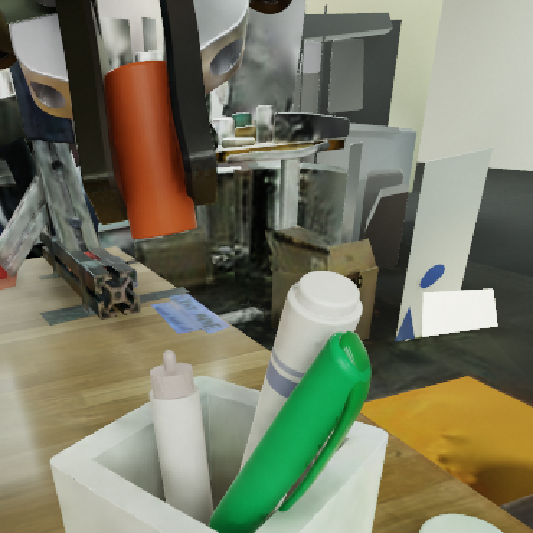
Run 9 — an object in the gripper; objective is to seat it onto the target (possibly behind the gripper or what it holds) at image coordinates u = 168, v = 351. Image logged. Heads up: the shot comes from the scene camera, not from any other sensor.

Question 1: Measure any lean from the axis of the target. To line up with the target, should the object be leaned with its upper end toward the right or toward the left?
Its upper end should be leaned toward the right.

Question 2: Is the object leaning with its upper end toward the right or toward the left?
Its upper end is leaning toward the left.

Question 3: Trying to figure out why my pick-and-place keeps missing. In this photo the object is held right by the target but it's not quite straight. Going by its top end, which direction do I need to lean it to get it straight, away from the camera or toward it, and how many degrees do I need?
Toward the camera, 7.2°

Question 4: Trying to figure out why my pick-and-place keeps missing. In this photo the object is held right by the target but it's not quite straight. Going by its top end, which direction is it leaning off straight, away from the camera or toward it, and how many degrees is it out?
Away from the camera, 7.2°

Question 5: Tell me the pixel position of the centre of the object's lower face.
(164, 233)

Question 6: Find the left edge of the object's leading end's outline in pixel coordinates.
(131, 239)

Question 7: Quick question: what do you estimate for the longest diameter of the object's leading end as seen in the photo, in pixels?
66

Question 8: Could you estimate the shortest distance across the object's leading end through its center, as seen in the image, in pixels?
5

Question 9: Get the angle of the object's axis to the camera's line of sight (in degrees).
86.4

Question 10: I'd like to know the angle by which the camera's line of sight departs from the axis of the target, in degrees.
67.3

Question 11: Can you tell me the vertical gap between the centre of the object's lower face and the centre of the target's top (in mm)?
31.1

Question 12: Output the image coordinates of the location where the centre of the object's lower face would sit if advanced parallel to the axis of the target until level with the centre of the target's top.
(173, 354)

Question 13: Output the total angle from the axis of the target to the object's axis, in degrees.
9.0
